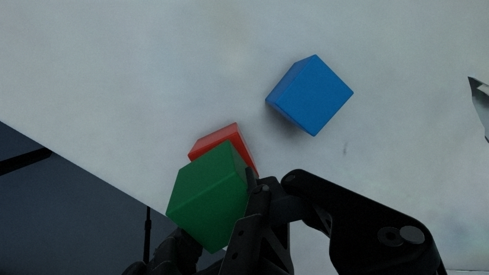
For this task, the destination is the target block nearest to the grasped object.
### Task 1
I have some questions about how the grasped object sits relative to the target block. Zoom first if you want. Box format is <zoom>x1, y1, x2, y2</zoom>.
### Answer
<zoom>130, 70, 290, 230</zoom>
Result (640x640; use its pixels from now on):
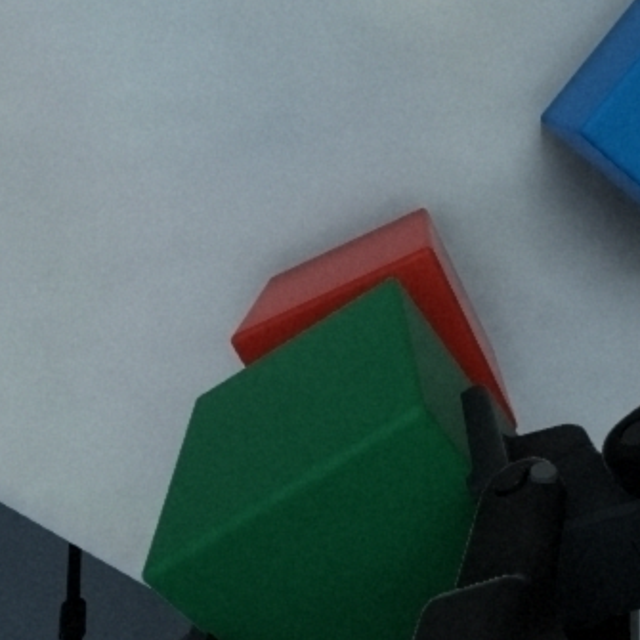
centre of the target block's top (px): (378, 387)
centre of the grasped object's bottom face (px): (358, 415)
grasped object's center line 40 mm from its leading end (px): (366, 546)
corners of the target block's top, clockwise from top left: (225, 339), (431, 245), (520, 431), (330, 516)
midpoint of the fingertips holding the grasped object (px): (384, 488)
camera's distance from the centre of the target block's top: 16.6 cm
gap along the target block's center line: 4.6 mm
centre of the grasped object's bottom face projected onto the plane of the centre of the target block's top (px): (359, 405)
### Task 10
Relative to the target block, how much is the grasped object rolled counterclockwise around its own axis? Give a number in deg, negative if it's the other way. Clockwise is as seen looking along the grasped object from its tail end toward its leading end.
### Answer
7
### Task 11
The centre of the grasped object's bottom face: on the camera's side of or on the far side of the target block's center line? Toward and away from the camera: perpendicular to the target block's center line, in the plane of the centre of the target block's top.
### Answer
far side
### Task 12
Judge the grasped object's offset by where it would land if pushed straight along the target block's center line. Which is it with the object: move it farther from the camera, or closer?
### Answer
Move it closer to the camera, 5.0 mm.
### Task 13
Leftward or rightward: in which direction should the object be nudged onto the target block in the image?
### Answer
Rightward
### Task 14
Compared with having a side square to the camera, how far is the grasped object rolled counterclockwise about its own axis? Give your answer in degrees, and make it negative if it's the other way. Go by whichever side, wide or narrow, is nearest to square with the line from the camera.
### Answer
31
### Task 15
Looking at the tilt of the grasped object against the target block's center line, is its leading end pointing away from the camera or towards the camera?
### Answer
towards
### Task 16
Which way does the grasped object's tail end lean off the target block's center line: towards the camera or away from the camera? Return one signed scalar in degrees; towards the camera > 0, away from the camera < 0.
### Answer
-6
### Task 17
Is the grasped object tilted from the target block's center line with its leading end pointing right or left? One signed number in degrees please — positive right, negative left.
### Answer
-6
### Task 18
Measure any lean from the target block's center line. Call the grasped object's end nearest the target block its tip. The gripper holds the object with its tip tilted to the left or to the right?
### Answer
The tip is tilted to the left.
